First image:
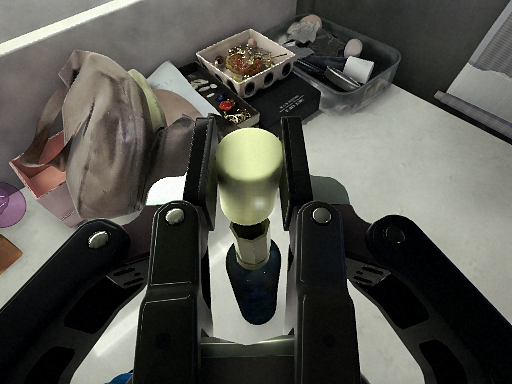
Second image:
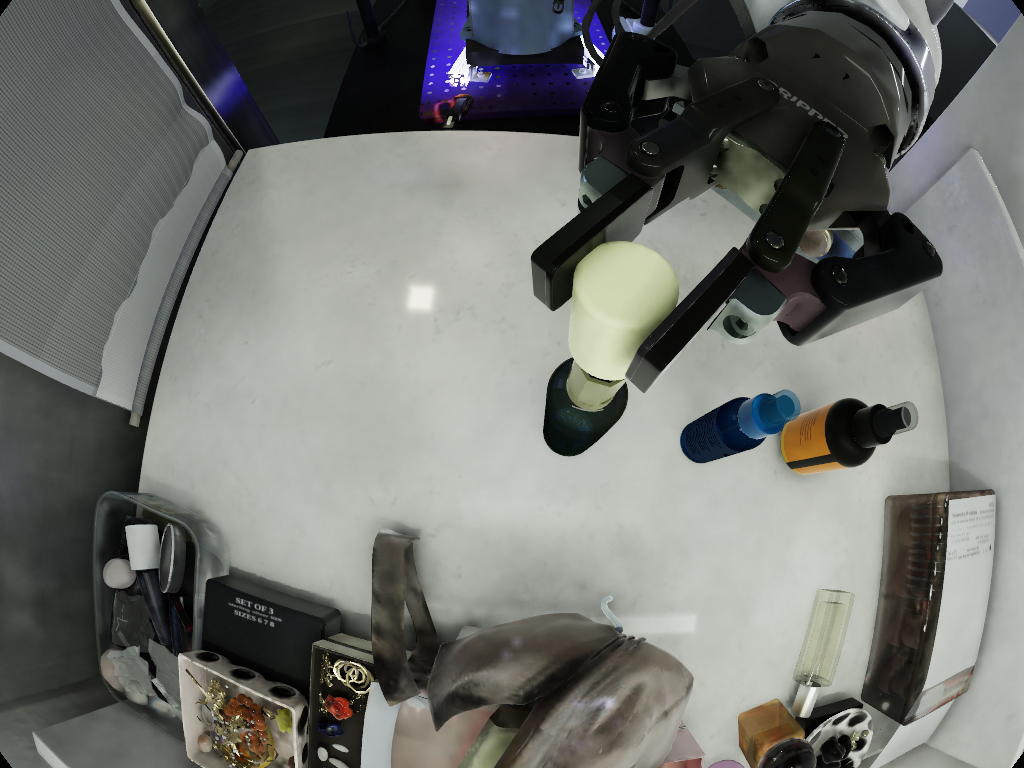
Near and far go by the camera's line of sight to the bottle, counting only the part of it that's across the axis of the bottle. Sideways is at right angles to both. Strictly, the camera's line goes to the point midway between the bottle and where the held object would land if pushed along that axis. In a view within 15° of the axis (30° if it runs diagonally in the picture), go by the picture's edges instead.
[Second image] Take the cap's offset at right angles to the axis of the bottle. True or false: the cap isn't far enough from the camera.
True
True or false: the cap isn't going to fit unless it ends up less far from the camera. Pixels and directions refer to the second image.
False
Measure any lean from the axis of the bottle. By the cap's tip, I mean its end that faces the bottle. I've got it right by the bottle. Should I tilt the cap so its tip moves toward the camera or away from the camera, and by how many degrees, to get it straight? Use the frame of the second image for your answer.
Tip away from the camera, 3°
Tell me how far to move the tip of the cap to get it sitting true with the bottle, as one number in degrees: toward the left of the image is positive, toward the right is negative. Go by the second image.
4°
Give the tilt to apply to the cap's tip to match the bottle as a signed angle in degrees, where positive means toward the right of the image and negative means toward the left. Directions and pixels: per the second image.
-4°
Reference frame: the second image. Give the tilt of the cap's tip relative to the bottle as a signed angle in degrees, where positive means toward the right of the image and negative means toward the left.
+4°
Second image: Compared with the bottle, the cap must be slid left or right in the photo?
Right
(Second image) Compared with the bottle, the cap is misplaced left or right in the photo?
Left
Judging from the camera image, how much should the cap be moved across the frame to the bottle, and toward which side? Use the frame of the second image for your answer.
1.0 mm toward the right
